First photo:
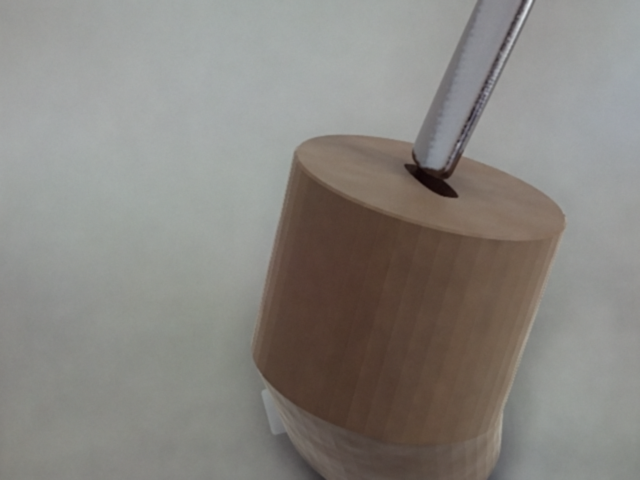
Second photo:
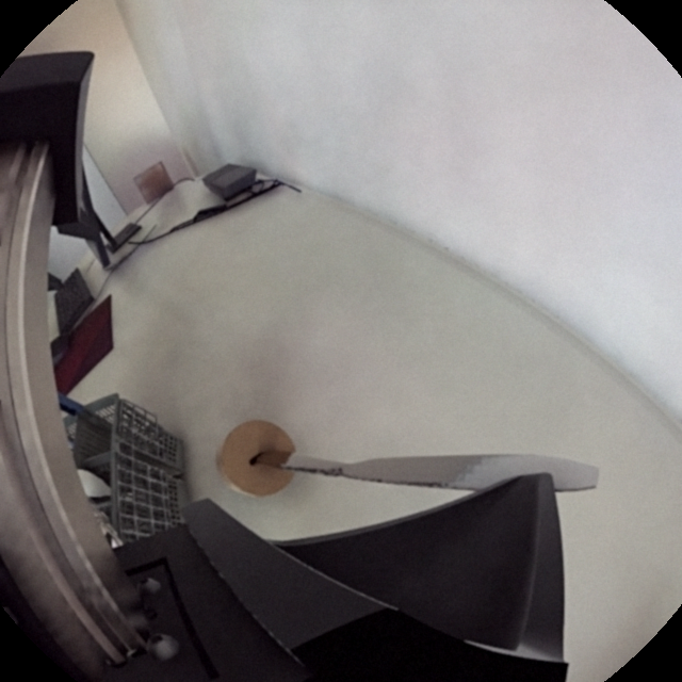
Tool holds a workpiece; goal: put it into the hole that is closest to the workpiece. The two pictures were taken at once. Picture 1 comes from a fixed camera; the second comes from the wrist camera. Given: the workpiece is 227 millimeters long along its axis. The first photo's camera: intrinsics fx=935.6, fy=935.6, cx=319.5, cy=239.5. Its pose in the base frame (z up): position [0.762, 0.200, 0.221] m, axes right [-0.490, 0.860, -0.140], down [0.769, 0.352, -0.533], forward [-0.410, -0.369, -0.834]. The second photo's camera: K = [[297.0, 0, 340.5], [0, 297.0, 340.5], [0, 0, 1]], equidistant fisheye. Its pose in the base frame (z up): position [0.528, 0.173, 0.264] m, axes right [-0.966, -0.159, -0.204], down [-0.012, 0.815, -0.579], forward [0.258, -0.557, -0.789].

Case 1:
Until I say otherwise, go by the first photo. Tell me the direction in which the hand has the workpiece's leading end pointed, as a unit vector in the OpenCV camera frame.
[-0.38, 0.88, 0.29]
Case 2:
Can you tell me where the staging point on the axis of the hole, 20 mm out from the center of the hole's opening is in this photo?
(453, 97)
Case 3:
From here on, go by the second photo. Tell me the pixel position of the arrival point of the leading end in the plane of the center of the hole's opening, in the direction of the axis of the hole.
(264, 456)
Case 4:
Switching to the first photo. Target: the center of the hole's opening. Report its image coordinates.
(430, 180)
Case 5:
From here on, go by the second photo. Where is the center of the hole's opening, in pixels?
(260, 457)
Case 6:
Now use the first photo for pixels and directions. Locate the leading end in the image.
(427, 169)
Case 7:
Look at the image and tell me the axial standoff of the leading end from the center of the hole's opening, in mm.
2
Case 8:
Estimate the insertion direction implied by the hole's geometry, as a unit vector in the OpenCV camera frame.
[-0.22, 0.91, 0.35]
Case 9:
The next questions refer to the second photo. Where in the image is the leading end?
(264, 456)
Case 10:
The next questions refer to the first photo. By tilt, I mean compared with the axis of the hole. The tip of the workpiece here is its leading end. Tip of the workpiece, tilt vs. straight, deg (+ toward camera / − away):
5°
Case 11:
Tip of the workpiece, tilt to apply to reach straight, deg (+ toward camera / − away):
-5°
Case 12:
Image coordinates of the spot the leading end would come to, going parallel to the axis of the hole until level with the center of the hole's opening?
(425, 175)
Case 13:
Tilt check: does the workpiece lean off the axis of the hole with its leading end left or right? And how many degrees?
9° left
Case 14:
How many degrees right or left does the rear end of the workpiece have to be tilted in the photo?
9° left.
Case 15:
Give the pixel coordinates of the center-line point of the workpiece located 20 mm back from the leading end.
(463, 91)
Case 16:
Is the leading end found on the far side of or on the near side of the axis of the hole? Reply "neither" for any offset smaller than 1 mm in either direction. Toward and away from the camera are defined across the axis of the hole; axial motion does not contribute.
Far side
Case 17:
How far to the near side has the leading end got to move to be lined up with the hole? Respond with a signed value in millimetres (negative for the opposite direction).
3
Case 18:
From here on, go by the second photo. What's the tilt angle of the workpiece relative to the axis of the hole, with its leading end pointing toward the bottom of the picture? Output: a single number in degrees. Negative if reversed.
-10
